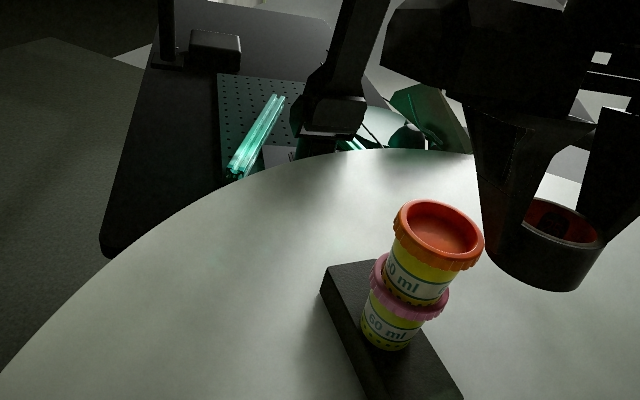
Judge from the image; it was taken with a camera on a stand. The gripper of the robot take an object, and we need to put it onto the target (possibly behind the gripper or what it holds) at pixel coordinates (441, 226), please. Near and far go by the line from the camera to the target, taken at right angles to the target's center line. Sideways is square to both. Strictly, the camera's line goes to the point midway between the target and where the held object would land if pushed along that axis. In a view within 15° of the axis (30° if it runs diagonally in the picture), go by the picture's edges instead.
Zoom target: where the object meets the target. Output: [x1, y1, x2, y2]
[280, 40, 640, 400]
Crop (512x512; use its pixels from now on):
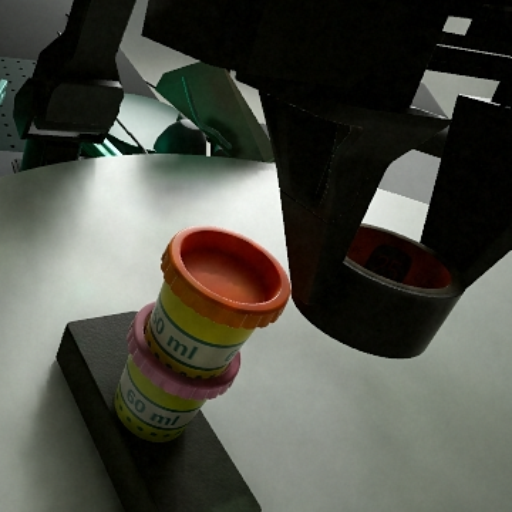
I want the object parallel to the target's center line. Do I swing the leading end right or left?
Left
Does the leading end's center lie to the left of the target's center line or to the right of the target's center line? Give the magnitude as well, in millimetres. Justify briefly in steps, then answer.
Leading end at [355, 314], target at [230, 264]
Gap along the axis ≈ 8.2 mm
Pushed straight on, it lands at [343, 328]
Its miss has a component of 130.2 px right
Scale that way ≈ 2.85 px/mm
Offset = 130.2 / 2.85 = 45.7 mm
=> 45.7 mm right
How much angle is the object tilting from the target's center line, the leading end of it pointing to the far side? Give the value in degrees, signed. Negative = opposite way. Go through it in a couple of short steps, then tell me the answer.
Leading end at [355, 314]
20 mm back along its center line: [381, 268]
If it were straight, that would be at [387, 274]
The difference has a component of 2.9 px to the far side
At about 1.45 px/mm, that's 2.9 / 1.45 = 2.0 mm
Its top leans asin(2.0 / 20) = 6° that way, so its leading end points to the near side
=> -6
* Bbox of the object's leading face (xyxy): [290, 276, 425, 360]
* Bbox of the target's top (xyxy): [169, 224, 291, 312]
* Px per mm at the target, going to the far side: 1.5
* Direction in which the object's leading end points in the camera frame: [-0.17, 0.86, 0.49]
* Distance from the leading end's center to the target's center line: 45.7 mm
